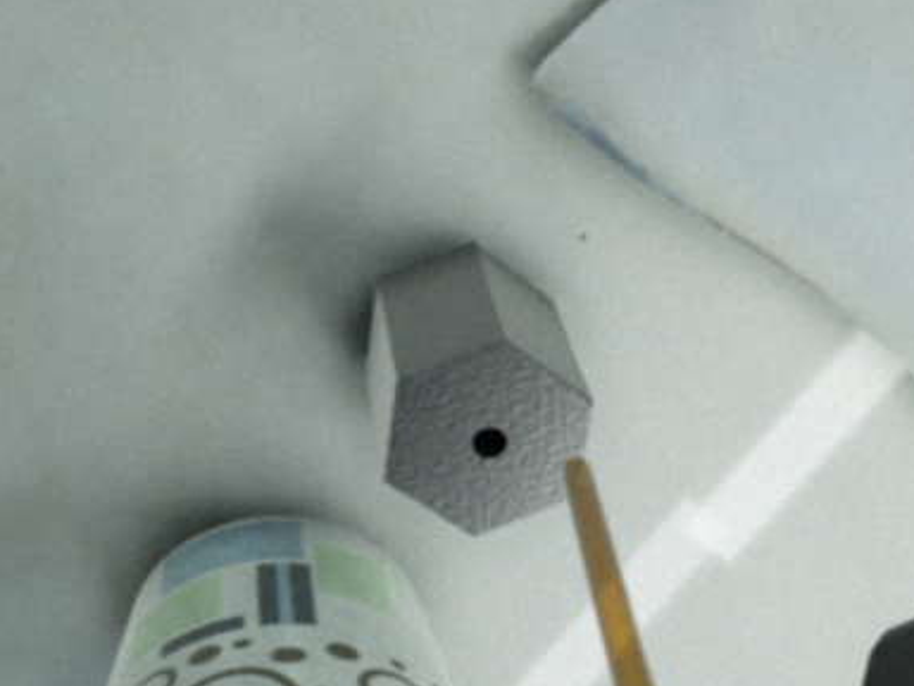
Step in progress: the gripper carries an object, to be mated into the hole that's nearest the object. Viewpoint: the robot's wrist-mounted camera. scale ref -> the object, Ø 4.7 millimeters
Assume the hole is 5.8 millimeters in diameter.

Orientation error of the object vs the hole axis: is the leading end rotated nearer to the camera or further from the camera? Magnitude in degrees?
further, 6.9°
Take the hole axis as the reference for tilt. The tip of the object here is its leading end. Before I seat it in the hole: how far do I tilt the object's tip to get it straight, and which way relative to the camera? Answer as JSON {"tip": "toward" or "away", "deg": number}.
{"tip": "toward", "deg": 6.9}
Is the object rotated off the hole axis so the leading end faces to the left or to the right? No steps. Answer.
right
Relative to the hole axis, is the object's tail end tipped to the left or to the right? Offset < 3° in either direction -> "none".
none
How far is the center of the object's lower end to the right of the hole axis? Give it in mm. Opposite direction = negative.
+11.7
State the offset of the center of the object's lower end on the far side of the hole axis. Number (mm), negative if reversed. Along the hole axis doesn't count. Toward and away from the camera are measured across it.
-12.6
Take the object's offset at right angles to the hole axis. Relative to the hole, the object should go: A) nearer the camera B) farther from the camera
B
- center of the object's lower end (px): (576, 470)
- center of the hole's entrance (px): (489, 442)
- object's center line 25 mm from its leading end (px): (594, 539)
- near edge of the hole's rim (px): (484, 428)
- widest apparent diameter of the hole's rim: 35 px
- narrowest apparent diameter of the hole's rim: 30 px
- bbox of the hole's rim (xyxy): [472, 427, 506, 458]
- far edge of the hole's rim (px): (494, 457)
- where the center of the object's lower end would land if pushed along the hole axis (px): (537, 359)
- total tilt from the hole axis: 7.2°
